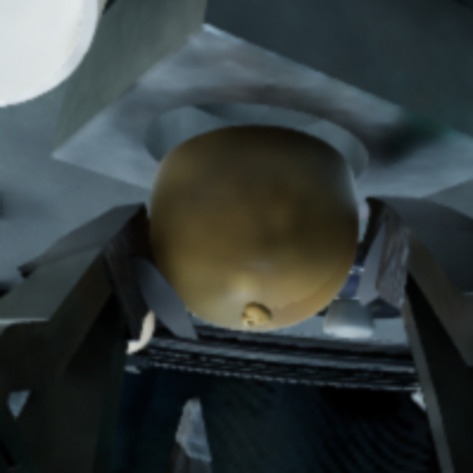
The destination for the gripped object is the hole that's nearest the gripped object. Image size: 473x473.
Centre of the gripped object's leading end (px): (251, 189)
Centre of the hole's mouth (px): (253, 155)
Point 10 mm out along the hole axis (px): (249, 196)
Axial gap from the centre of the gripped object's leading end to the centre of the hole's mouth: 7.1 mm
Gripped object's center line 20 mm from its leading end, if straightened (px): (242, 273)
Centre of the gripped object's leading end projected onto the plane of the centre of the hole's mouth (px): (254, 160)
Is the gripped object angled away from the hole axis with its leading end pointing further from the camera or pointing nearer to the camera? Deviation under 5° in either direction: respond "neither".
Further
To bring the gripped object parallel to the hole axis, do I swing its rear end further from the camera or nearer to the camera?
Further
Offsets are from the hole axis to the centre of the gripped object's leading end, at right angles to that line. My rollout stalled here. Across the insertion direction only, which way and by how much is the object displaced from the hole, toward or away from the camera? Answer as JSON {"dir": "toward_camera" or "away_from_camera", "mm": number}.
{"dir": "away_from_camera", "mm": 2.8}
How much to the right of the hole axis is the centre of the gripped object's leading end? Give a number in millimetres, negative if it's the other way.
+0.4
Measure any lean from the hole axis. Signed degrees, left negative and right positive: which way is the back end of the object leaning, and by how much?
+7°
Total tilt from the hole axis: 18°
